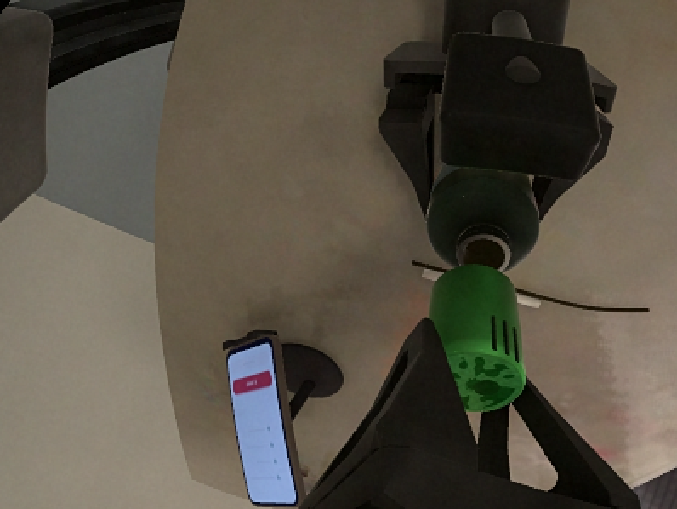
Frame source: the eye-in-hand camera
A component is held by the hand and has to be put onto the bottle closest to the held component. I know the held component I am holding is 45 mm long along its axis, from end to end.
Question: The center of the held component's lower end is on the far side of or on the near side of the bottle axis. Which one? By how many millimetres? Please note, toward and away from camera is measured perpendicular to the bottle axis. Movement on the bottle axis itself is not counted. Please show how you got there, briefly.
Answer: Leading end at (473, 298), bottle at (483, 257)
Gap along the axis ≈ 27.6 mm
Pushed straight on, it lands at (474, 260)
Its miss has a component of 2.9 px to the far side
Scale that way ≈ 1.7 px/mm
Offset = 2.9 / 1.7 = 1.7 mm
Final answer: Far side, 1.7 mm

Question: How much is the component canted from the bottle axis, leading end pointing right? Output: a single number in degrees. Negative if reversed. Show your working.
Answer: Leading end at (473, 298)
30 mm back along its center line: (473, 352)
If it were straight, that would be at (472, 352)
The difference has a component of 0.7 px right
At about 2.7 px/mm, that's 0.7 / 2.7 = 0.3 mm
Its back end leans asin(0.3 / 30) = 1° that way, so its leading end points left
Final answer: -1
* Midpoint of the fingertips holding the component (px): (462, 350)
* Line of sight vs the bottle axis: 35 degrees
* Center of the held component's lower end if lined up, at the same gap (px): (484, 295)
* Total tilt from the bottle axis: 1 degree
